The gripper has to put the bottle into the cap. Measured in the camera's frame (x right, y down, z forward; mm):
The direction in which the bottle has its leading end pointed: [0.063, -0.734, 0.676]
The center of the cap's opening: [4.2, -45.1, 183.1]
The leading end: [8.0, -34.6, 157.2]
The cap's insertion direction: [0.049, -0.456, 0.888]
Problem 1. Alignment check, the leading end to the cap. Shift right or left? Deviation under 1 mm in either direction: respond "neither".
left
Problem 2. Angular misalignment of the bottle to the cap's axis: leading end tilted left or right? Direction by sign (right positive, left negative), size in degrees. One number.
+1.0
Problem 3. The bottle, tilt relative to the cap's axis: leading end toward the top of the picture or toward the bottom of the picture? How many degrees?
20.1° up
